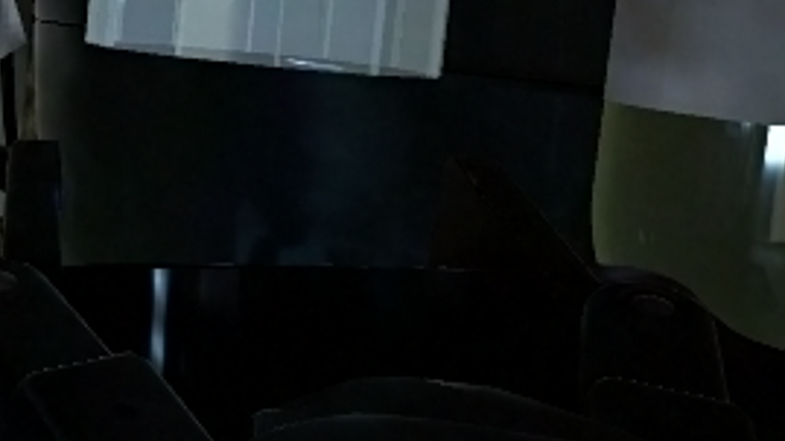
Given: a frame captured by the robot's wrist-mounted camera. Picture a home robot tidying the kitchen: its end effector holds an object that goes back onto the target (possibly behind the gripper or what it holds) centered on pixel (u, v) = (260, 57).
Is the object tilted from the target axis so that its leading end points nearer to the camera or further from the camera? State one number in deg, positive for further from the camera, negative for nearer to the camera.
13

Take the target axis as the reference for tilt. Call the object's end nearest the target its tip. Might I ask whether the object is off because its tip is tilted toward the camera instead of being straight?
No

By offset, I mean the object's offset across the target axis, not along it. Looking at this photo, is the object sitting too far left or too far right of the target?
It's sitting too far right.

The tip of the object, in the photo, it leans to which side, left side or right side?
left

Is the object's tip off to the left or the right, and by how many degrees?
The left, 7°
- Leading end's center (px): (267, 268)
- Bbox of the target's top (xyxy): [88, 41, 442, 77]
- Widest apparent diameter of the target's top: 356 px
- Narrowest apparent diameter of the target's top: 13 px
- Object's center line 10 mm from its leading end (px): (268, 348)
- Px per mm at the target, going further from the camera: 0.3
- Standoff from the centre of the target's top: 26.6 mm
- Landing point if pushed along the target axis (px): (288, 64)
